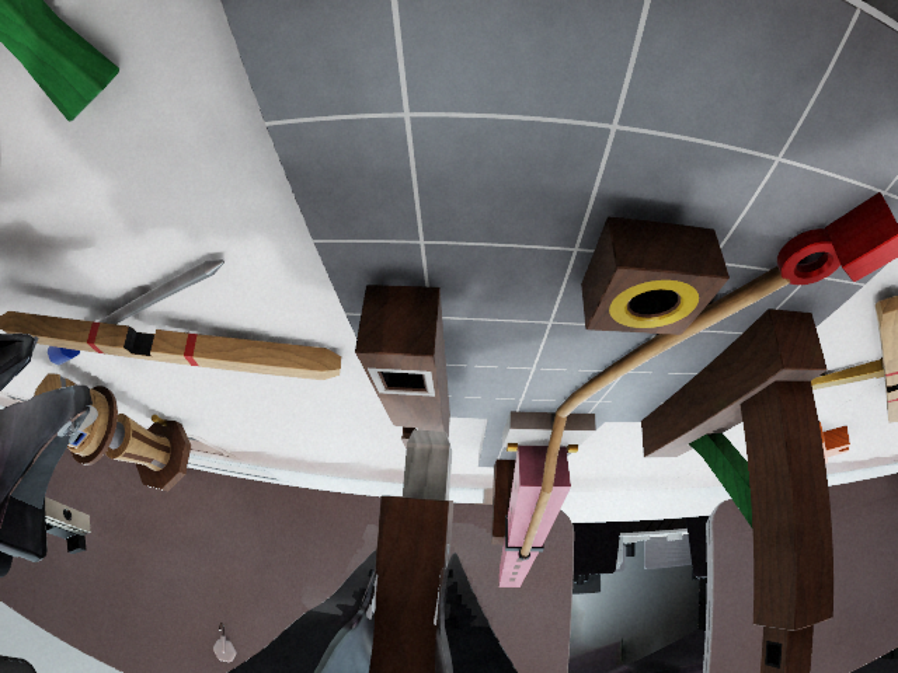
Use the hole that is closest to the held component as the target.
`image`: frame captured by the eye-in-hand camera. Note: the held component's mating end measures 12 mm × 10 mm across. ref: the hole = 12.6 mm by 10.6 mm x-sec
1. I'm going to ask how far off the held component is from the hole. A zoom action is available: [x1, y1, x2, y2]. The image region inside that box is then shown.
[280, 310, 580, 610]
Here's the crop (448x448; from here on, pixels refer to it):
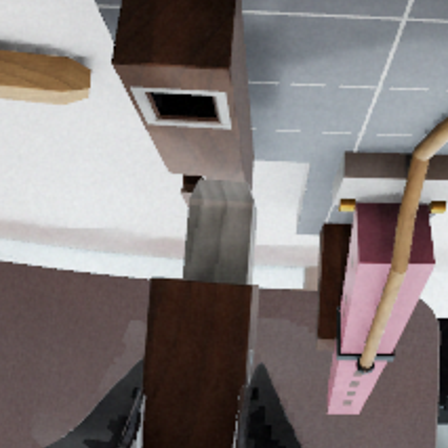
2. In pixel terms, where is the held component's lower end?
(226, 184)
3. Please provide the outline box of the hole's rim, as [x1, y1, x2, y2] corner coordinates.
[144, 92, 219, 124]
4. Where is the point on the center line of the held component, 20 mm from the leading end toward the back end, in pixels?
(217, 306)
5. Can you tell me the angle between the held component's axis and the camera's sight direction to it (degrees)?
82
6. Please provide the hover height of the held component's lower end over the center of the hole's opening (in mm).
13.1
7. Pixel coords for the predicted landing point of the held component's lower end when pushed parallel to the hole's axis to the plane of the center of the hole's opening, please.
(232, 110)
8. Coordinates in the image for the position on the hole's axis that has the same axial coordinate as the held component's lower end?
(175, 182)
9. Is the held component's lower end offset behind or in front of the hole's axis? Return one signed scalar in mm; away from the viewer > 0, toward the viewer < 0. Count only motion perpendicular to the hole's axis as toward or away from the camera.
-1.9
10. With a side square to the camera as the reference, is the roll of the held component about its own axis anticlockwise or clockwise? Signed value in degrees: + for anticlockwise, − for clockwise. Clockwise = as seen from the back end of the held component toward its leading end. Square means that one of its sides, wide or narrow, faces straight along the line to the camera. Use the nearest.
6
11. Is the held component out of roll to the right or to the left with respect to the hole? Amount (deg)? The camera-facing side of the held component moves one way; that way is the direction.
2° left
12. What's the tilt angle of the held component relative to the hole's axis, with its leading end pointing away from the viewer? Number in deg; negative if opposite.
-6
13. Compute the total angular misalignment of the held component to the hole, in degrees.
6
